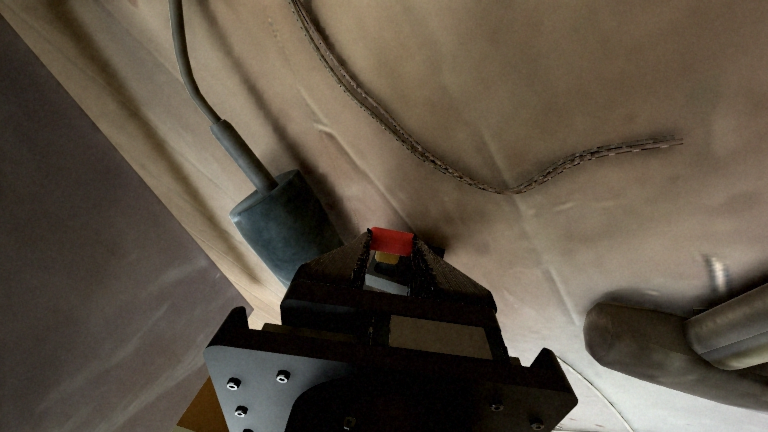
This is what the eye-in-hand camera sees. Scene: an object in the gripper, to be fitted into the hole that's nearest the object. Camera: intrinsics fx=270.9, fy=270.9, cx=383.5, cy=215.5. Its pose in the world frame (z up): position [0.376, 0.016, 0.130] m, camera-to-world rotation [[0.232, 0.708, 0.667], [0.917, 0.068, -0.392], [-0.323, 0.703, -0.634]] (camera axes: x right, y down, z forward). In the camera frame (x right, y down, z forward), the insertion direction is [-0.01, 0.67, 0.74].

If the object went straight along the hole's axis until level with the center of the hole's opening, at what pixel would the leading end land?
(386, 267)
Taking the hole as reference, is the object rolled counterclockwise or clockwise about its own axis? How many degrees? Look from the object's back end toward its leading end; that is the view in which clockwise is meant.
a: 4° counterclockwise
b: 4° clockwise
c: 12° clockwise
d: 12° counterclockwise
d
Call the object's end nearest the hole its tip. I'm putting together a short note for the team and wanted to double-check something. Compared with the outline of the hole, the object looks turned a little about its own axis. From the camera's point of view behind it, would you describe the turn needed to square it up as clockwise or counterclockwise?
Clockwise
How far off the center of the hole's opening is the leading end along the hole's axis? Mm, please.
11 mm
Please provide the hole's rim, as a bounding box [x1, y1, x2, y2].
[373, 262, 397, 277]
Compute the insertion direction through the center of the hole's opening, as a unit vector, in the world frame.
[0.97, -0.25, 0.00]
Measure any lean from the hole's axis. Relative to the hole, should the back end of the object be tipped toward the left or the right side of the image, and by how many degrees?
Toward the left side, 6 degrees
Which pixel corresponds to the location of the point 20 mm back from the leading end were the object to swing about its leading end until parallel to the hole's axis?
(386, 242)
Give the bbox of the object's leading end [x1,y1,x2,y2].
[375, 253, 397, 265]
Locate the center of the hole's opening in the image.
(385, 269)
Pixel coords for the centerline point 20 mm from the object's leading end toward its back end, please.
(390, 244)
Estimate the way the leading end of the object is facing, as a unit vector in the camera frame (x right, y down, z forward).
[-0.11, 0.59, 0.80]
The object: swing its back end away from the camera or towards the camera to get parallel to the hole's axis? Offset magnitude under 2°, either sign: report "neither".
Away
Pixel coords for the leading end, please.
(386, 259)
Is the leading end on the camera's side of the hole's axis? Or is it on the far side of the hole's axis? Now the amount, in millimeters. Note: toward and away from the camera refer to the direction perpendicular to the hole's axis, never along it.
2 mm to the far side
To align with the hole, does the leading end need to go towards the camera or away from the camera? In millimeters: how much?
2 mm towards
